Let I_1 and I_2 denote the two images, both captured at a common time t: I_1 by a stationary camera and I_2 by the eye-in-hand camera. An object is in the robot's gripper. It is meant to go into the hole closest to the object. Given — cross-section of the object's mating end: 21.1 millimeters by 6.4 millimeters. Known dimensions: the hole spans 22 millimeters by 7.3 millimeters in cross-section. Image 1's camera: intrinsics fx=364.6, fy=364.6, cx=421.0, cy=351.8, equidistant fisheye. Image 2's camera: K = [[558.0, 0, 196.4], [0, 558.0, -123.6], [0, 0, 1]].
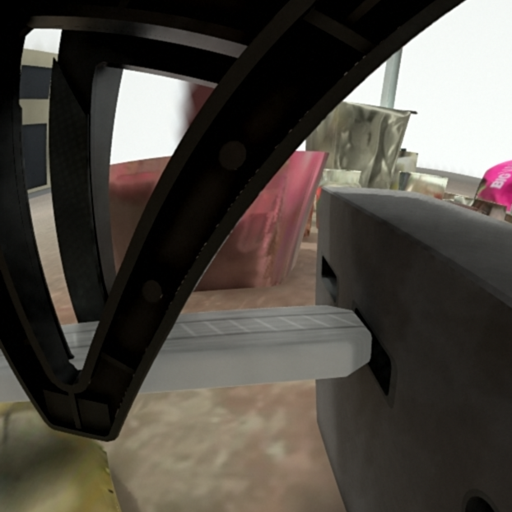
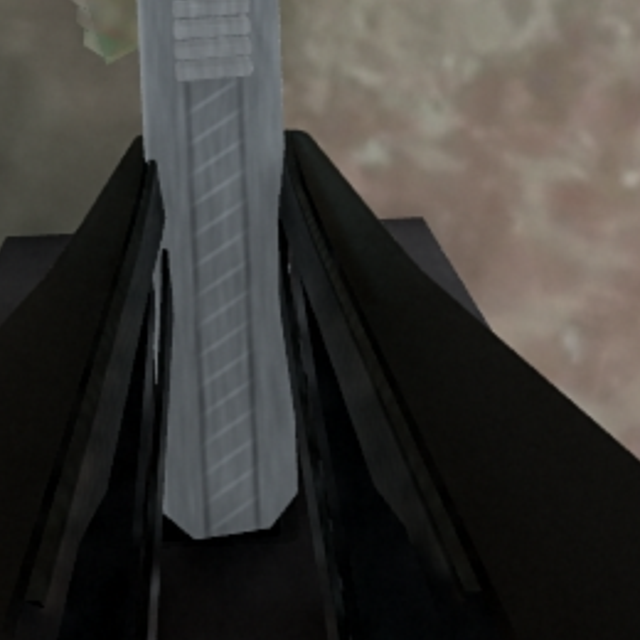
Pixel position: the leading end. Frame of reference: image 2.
[229, 514]

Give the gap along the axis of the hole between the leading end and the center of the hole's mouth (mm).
0.6 mm

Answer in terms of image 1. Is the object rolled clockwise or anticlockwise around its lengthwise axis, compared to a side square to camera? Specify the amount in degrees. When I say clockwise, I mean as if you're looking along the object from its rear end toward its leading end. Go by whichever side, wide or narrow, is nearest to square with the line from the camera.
Clockwise, 22 deg

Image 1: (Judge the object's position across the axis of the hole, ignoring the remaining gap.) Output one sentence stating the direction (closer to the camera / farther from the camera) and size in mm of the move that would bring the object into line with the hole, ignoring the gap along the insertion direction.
Move it 2.0 mm closer to the camera.

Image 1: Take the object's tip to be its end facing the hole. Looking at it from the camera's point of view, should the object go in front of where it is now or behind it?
front

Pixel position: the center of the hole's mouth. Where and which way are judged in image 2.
[211, 511]

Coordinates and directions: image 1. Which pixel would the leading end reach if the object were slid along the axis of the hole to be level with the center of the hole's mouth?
[365, 335]

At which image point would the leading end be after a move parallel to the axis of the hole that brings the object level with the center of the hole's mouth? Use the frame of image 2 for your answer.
[230, 518]

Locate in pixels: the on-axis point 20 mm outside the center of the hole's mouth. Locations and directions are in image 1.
[257, 357]

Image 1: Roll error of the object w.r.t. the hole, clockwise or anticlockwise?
Anticlockwise

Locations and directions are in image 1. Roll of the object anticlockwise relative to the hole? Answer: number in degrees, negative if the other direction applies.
6

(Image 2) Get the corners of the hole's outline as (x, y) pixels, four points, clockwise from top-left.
[144, 488], [277, 483], [284, 536], [139, 542]

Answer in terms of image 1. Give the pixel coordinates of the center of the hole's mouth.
[369, 347]

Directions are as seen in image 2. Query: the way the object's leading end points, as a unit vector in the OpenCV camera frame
[0.04, 1.00, 0.04]

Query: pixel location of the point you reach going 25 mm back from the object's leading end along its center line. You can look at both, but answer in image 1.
[225, 343]

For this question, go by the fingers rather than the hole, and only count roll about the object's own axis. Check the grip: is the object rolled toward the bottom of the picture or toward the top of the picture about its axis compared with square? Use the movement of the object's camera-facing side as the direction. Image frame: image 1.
Up

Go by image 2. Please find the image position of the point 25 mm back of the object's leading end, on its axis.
[224, 361]

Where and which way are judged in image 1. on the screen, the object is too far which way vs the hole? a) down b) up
b

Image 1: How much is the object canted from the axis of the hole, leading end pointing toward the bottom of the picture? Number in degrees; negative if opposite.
1

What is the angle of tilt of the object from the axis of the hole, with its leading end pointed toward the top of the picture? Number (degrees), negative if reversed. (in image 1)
-1

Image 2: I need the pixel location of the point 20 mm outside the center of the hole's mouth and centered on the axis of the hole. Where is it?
[204, 388]

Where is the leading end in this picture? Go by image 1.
[362, 335]

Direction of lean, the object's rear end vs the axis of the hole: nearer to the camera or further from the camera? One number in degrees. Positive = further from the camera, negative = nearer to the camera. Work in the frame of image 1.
1

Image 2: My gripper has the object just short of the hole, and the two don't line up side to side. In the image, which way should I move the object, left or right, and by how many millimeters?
Left, 2.9 mm

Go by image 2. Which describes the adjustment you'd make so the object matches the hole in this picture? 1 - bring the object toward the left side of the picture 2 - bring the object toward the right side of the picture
1
